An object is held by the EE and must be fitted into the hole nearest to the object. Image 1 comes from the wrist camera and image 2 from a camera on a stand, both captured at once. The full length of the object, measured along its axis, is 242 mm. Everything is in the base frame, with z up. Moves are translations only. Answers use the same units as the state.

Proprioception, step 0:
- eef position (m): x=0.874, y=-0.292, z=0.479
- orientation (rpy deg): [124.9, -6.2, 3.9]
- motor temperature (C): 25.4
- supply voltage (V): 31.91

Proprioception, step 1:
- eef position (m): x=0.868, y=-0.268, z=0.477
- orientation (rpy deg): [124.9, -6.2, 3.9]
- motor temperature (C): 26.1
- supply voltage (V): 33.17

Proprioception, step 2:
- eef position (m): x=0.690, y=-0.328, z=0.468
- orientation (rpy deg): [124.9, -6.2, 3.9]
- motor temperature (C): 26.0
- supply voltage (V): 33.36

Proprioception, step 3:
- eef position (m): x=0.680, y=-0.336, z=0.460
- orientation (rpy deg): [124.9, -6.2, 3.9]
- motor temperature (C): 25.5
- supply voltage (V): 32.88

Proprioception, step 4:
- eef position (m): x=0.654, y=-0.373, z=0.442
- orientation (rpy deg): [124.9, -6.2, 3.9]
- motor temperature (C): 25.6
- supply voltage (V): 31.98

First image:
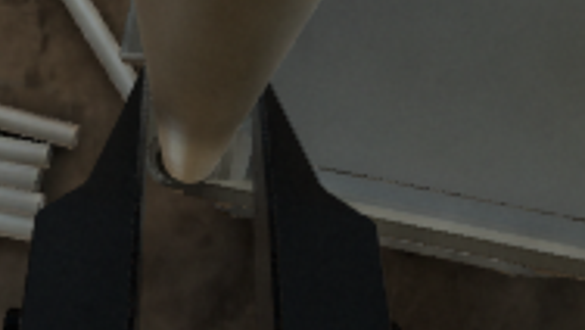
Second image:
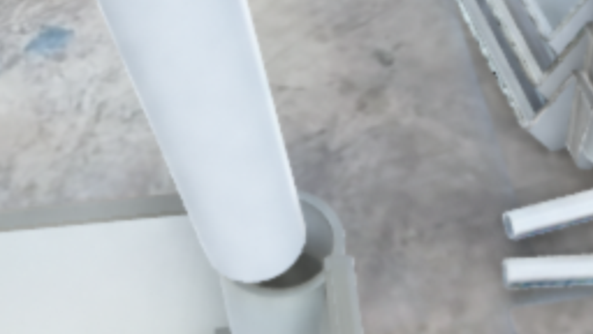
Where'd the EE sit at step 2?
x=0.690, y=-0.328, z=0.468
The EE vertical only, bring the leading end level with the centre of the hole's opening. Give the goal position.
x=0.654, y=-0.373, z=0.440
